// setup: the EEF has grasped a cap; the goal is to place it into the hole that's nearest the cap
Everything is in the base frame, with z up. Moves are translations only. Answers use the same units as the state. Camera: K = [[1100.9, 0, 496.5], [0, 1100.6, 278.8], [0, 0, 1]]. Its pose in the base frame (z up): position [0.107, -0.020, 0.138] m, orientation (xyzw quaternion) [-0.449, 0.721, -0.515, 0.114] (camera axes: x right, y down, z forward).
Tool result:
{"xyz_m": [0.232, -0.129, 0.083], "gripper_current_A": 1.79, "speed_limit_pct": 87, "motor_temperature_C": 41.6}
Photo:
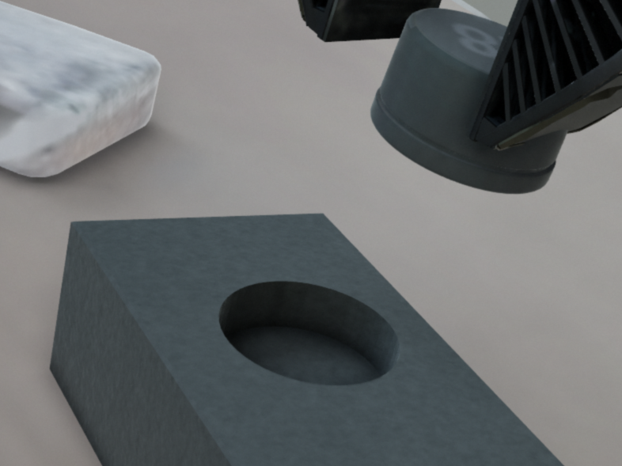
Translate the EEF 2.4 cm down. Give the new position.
[0.232, -0.129, 0.059]
